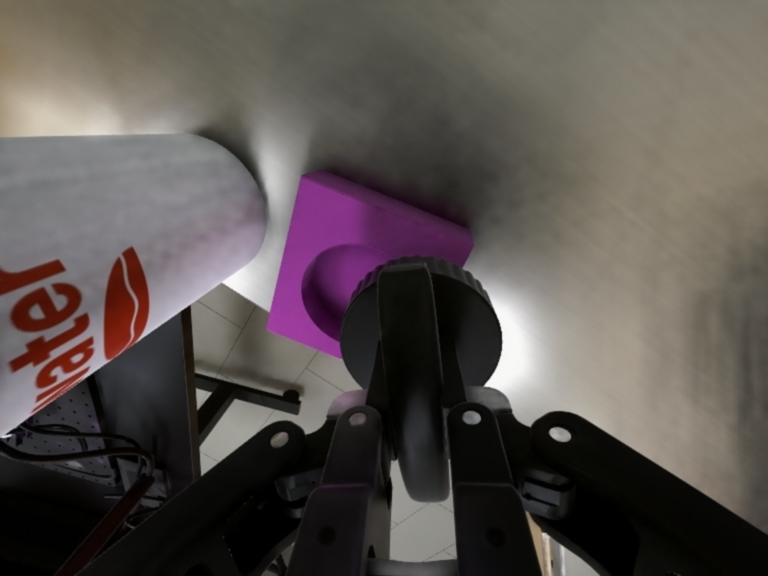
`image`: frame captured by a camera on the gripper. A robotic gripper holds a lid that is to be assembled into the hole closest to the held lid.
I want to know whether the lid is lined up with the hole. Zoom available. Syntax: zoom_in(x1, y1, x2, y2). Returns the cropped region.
zoom_in(120, 100, 590, 570)
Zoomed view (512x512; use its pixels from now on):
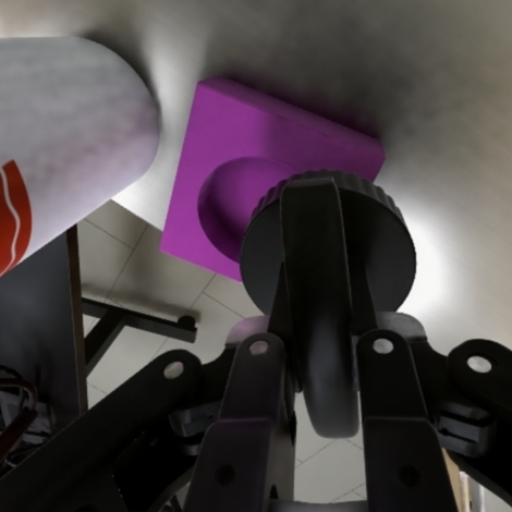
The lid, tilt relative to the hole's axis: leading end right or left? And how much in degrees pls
3° left
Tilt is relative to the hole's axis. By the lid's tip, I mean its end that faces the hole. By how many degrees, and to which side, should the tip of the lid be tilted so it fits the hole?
3° to the right
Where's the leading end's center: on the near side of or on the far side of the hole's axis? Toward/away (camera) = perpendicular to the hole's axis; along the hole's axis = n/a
Near side
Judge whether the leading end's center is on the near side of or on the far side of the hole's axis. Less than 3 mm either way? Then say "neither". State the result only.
Near side
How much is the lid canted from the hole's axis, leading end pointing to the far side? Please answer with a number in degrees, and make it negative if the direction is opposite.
4
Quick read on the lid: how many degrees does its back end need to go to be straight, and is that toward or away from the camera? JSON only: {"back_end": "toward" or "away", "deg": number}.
{"back_end": "away", "deg": 4}
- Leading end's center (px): (325, 243)
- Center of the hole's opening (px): (258, 216)
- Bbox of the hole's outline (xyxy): [197, 156, 322, 269]
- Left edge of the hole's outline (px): (198, 197)
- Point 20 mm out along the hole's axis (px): (249, 235)
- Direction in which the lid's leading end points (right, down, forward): [0.09, -0.38, 0.92]
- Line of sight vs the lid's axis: 29°
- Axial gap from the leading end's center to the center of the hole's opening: 35.1 mm
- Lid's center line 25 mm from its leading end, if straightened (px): (320, 278)
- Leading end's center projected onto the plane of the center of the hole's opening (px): (329, 208)
